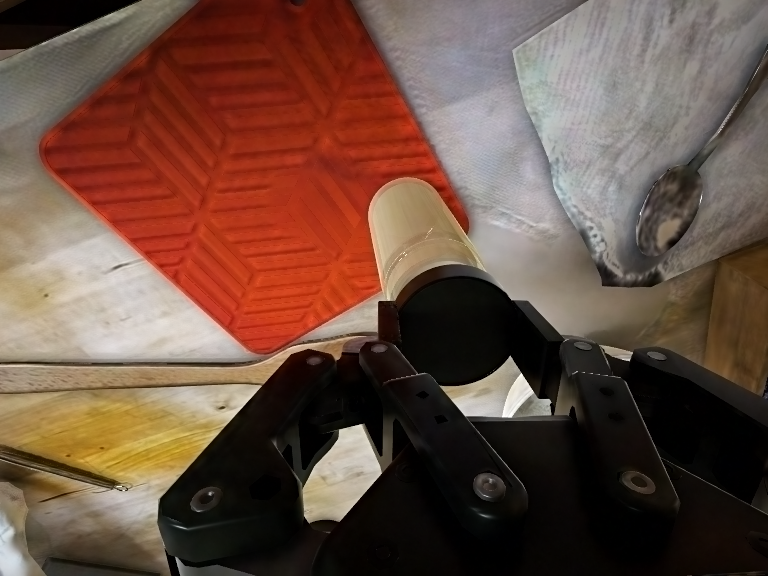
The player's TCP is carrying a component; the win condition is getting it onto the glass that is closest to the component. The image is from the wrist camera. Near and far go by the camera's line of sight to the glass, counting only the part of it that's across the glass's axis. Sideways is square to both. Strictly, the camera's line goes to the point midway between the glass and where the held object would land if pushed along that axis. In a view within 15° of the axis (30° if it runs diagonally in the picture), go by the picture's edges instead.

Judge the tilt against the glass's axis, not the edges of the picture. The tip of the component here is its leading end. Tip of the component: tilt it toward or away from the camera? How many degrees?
Toward, 9°
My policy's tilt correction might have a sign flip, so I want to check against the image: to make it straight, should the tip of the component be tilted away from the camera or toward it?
The tip should be tilted toward the camera.
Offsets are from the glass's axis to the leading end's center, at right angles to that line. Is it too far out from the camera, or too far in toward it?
Too far out from the camera, 3.7 mm.
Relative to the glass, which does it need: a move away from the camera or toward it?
toward
